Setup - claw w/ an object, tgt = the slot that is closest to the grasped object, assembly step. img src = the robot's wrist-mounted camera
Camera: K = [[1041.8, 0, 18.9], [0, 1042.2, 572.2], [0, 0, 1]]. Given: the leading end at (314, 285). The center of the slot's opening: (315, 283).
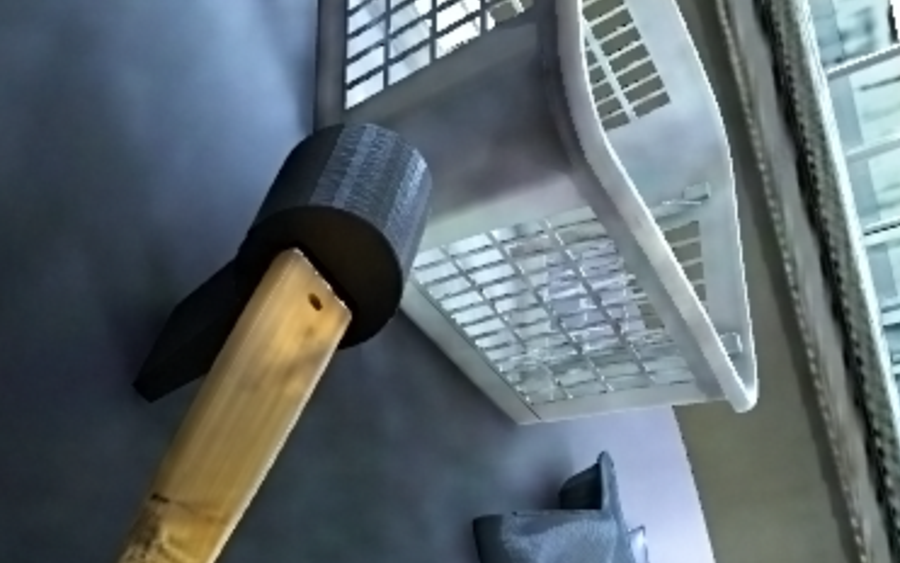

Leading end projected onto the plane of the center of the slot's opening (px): (315, 283)
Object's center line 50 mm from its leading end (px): (262, 385)
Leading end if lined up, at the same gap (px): (314, 285)
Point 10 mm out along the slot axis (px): (306, 304)
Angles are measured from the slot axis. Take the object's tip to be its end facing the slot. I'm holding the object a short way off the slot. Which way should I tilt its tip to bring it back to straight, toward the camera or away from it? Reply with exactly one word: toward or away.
toward
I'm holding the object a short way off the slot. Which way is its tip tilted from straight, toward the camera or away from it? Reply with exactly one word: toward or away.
away
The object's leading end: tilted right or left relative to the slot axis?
Right
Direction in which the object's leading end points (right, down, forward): [0.43, -0.66, 0.62]
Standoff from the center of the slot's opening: 1.1 mm
